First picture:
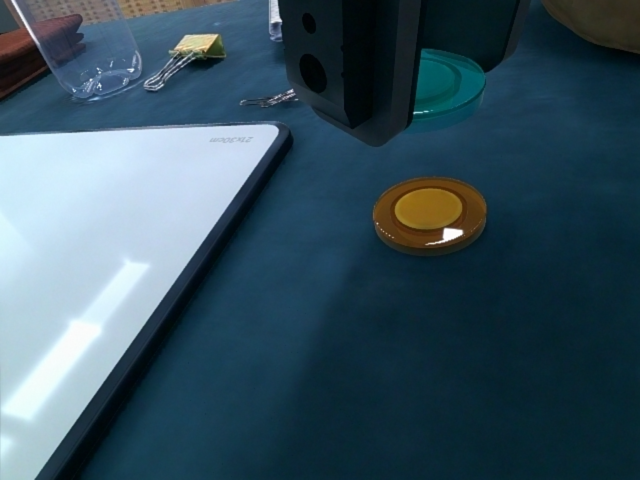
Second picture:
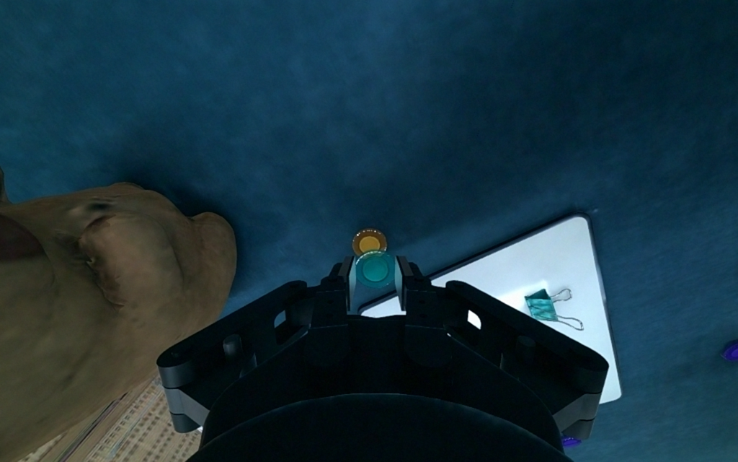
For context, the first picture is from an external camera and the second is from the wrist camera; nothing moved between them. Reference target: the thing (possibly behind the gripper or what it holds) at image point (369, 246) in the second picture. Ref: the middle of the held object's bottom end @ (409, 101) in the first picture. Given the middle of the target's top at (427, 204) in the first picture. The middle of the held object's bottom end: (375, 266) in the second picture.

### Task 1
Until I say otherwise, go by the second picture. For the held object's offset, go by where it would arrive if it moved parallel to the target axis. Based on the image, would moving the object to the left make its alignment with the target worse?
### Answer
No
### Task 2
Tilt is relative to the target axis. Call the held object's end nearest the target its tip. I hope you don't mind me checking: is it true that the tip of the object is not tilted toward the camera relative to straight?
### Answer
Yes
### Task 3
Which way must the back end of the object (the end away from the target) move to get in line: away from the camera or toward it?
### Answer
Away from the camera
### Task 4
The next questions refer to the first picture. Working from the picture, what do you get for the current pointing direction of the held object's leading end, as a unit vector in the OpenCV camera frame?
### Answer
[0.12, 0.69, 0.71]
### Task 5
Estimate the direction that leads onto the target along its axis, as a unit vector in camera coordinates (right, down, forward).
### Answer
[0.20, 0.74, 0.64]
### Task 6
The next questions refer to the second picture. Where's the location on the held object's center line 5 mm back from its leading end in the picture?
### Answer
(375, 269)
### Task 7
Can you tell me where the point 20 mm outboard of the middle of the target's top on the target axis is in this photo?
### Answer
(369, 258)
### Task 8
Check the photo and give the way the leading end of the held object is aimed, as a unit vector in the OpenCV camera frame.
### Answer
[0.02, -0.32, 0.95]
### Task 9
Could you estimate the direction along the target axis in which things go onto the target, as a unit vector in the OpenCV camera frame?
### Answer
[0.01, -0.42, 0.91]
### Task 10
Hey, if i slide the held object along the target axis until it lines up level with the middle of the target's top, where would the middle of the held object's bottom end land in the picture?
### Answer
(374, 245)
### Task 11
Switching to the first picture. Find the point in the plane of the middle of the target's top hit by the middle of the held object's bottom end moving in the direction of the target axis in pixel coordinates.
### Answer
(417, 213)
